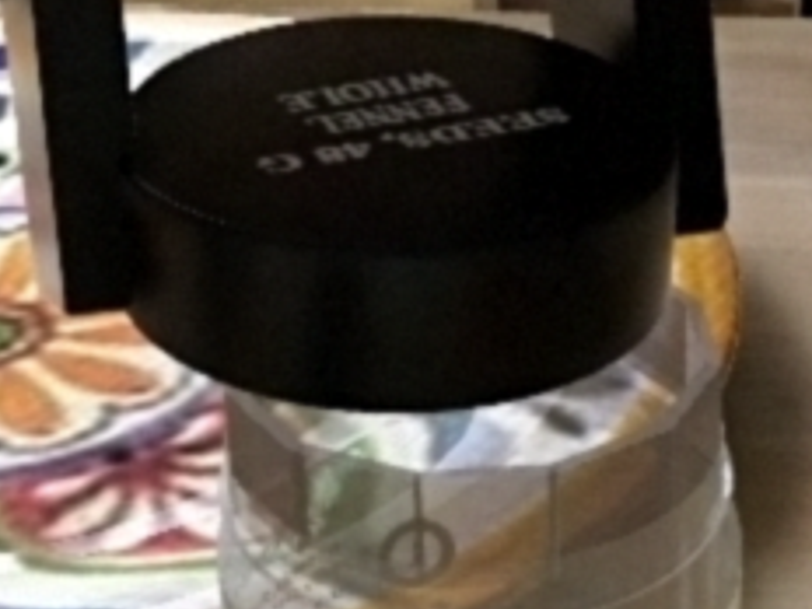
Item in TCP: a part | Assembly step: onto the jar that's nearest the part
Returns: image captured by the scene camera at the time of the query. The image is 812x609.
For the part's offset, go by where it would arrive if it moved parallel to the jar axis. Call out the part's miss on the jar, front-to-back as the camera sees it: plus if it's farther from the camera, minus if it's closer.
+6.4 mm
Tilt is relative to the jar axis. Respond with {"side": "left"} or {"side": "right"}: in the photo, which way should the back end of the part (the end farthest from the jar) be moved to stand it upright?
{"side": "left"}
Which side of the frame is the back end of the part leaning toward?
Right
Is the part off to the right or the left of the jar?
It's off to the left.
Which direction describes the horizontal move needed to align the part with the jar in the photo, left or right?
Right
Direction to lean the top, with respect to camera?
Away from the camera.
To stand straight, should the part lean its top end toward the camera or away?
away
